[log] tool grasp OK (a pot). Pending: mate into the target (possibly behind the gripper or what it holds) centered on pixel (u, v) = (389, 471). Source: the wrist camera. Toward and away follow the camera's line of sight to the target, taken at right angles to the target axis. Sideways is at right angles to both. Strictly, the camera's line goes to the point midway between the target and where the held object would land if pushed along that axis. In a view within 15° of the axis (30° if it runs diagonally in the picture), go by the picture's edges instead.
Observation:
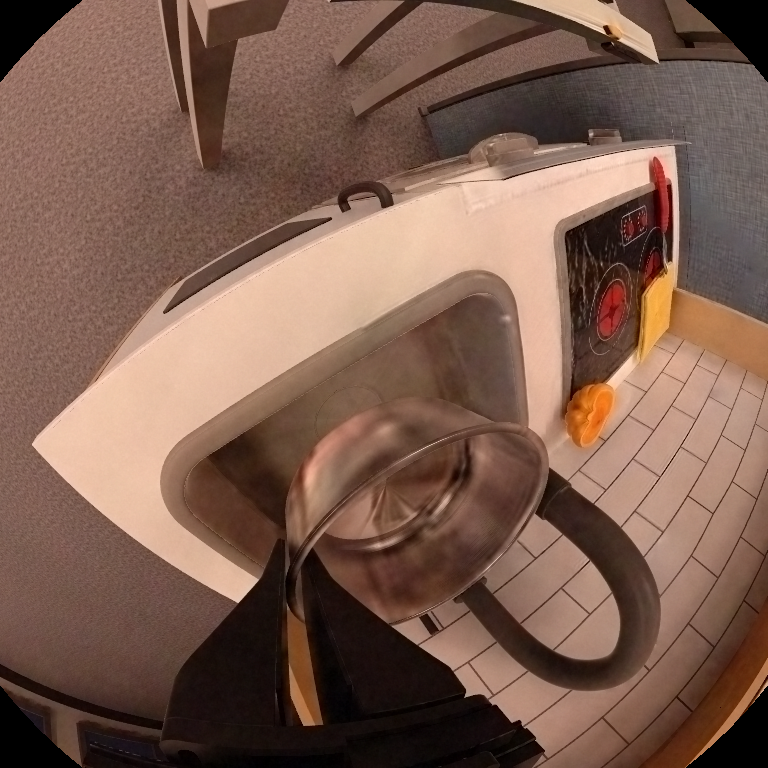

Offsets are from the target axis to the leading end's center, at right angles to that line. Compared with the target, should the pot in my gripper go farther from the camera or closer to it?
It should go farther from the camera.
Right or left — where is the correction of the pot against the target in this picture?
Right
